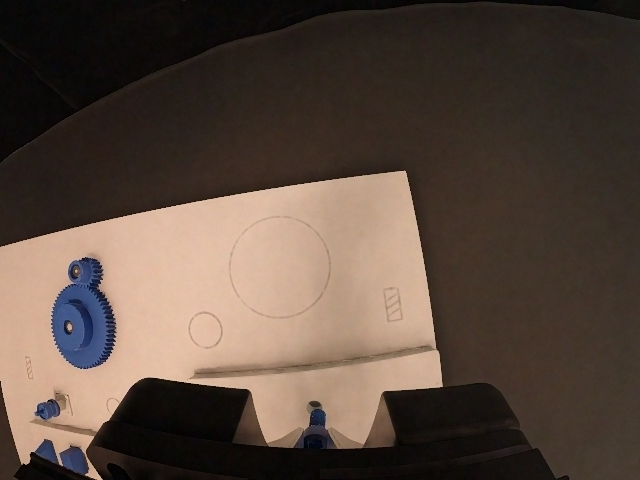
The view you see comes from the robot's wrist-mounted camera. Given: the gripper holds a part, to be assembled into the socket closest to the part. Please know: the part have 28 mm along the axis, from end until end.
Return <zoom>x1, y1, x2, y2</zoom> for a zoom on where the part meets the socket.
<zoom>260, 380, 360, 480</zoom>
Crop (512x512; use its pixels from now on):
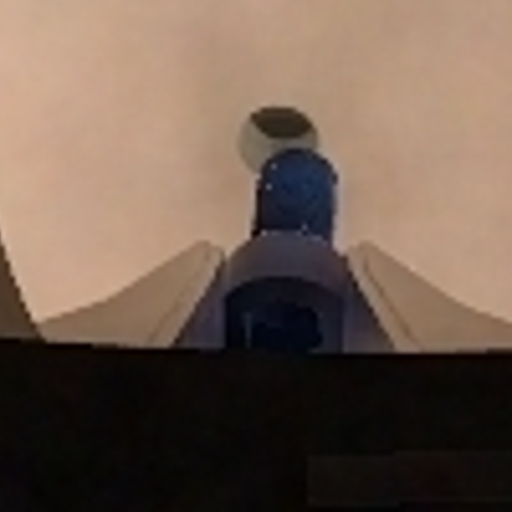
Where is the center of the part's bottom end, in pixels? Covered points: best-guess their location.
(298, 178)
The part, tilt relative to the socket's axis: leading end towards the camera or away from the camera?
towards
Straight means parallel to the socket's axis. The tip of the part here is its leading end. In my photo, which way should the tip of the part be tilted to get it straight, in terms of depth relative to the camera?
Away from the camera
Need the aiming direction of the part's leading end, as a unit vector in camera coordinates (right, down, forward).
[0.05, -0.02, 1.00]
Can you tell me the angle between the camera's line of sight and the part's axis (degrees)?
31
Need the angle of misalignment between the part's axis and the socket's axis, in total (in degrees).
11
